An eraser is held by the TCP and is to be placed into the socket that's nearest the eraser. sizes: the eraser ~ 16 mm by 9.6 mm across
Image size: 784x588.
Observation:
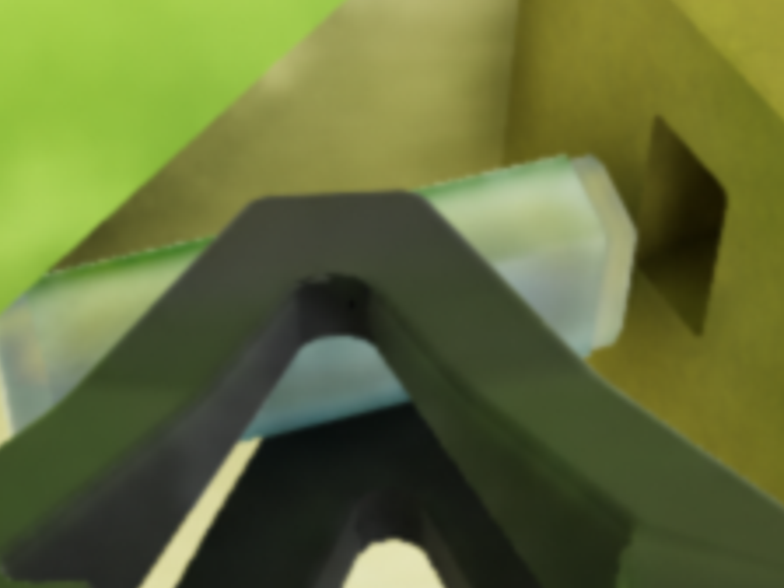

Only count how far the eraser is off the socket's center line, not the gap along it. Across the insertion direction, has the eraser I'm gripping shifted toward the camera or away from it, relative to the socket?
It has shifted away from the camera.
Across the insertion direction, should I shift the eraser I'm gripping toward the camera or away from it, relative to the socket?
I should shift it toward the camera.
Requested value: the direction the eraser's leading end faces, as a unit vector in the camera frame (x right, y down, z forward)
[0.95, -0.21, 0.24]
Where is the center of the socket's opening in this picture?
[678, 227]
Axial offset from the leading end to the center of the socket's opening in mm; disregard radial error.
2 mm
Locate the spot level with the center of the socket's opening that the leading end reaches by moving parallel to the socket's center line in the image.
[632, 240]
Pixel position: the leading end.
[611, 248]
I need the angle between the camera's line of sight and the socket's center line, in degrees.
63
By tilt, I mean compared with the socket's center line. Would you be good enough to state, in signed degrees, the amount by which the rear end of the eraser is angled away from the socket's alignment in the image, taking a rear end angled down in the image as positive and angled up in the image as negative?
-7°
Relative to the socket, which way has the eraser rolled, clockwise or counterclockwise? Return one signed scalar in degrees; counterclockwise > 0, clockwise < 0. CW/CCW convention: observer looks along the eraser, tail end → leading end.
-4
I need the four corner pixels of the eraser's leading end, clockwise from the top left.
[599, 148], [640, 230], [622, 346], [584, 265]
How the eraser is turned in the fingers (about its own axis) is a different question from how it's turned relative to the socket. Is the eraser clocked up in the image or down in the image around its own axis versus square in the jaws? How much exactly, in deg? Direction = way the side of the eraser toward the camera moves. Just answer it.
14 degrees down
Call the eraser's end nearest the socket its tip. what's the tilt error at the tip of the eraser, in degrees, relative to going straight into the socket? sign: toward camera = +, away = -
+8°
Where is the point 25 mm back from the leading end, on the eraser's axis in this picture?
[319, 318]
